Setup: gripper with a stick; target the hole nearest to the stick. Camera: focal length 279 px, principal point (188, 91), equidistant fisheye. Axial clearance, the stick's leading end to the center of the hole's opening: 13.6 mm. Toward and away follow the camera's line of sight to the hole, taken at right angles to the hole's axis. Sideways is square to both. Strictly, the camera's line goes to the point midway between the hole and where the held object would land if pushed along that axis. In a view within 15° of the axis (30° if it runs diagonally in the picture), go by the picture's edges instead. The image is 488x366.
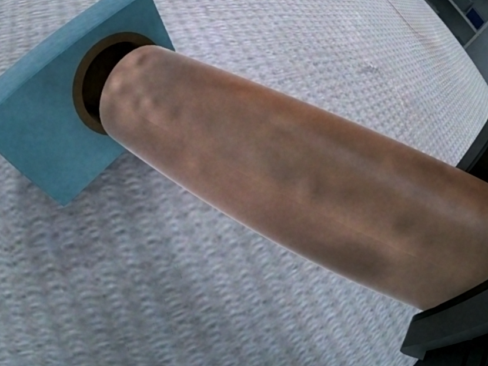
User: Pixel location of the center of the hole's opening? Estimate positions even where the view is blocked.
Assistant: (123, 86)
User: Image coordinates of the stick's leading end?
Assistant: (140, 94)
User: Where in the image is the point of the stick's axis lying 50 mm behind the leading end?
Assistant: (334, 192)
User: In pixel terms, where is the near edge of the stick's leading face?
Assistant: (107, 74)
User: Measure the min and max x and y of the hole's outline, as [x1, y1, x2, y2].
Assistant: [81, 41, 159, 127]
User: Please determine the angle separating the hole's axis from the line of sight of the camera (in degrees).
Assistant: 34 degrees
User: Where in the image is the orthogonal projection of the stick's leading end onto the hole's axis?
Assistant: (148, 100)
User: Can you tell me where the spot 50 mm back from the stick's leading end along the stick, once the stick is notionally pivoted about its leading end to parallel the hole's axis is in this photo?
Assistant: (329, 198)
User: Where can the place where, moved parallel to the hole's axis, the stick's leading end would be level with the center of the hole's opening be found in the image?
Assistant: (115, 80)
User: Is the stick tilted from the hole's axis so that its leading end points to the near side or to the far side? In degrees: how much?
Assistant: Near side, 12 degrees
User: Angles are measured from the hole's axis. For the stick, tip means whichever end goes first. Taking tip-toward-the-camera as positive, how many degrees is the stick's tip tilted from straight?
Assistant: 12 degrees
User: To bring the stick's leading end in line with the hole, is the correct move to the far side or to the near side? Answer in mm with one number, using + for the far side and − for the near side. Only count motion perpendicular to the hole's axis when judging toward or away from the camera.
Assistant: +3.5
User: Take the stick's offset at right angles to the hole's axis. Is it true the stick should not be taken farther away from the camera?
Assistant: No
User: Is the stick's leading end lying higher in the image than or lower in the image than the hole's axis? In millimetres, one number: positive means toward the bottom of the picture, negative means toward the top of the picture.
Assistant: -0.3
